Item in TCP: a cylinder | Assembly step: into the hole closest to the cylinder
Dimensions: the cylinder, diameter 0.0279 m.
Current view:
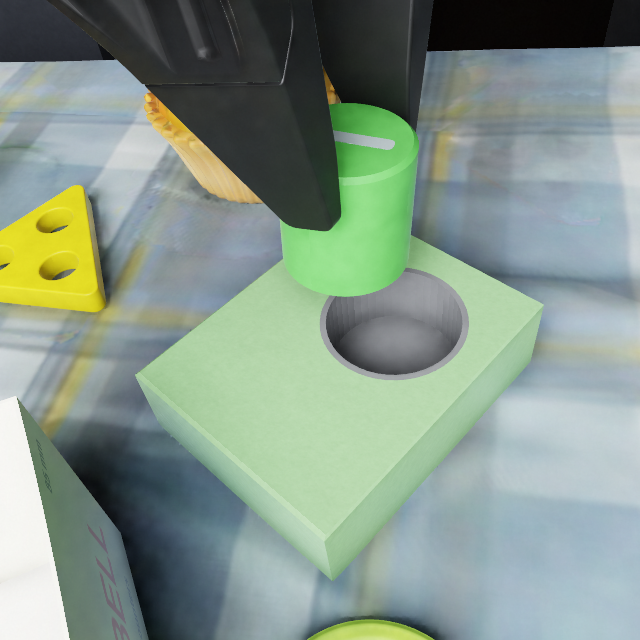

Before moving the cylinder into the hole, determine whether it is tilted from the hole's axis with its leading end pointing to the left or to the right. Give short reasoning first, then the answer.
Leading end at (345, 255)
30 mm back along its center line: (345, 137)
If it were straight, that would be at (336, 142)
The difference has a component of 10.0 px to the right
At about 5.24 px/mm, that's 10.0 / 5.24 = 1.9 mm
Its rear end leans asin(1.9 / 30) = 4° that way, so its leading end points to the left
Answer: Left
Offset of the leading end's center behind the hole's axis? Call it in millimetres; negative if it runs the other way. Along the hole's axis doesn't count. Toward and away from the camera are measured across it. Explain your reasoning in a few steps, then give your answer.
Leading end at (345, 255), hole at (393, 319)
Gap along the axis ≈ 16.0 mm
Pushed straight in, it lands at (349, 302)
Its miss has a component of 18.8 px away from the viewer
Scale that way ≈ 3.16 px/mm
Offset = 18.8 / 3.16 = 5.9 mm
Answer: 5.9
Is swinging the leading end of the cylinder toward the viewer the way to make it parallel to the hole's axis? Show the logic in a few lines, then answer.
If it were straight, the cylinder would be seen about 46° from end-on
It's seen about 49° from end-on
Its rear end leans 49 - 46 = 3° away from the viewer, so its leading end points toward the viewer
Answer: No
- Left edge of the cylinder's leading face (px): (283, 256)
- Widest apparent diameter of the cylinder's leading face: 125 px
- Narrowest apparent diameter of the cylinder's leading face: 83 px
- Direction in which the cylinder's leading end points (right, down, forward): [0.03, 0.68, 0.73]
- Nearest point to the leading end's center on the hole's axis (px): (392, 272)
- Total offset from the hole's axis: 11.8 mm
